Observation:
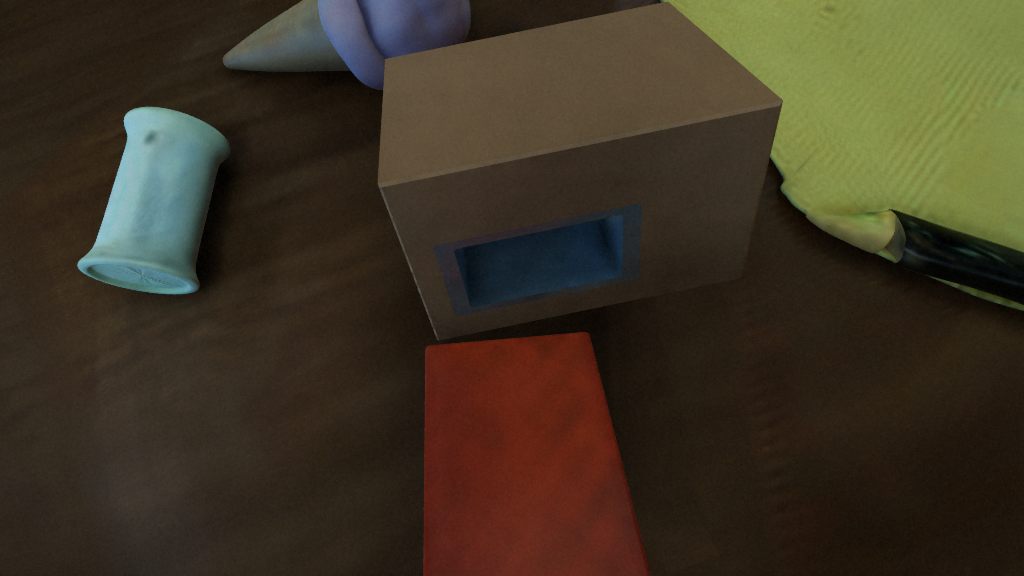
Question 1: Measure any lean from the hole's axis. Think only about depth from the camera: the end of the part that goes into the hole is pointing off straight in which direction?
Toward the camera
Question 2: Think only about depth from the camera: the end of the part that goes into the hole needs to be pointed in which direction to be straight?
Away from the camera
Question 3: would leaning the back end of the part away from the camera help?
no
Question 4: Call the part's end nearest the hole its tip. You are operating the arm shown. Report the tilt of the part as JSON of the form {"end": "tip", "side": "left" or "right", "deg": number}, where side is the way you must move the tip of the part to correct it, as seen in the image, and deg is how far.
{"end": "tip", "side": "left", "deg": 3}
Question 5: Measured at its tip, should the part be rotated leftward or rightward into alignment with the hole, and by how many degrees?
Leftward, 3°
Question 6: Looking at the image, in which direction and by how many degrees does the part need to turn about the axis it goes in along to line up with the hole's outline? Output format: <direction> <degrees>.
counterclockwise 7
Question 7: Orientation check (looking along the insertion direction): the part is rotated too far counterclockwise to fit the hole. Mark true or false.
False
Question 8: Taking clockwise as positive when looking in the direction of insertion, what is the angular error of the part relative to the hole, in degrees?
7°
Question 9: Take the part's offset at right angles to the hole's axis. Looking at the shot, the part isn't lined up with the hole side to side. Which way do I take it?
Right
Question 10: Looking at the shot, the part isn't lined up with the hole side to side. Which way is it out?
Left
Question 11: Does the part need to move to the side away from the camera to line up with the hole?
No
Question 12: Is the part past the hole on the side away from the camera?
Yes
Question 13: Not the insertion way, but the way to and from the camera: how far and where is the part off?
10 mm too far from the camera
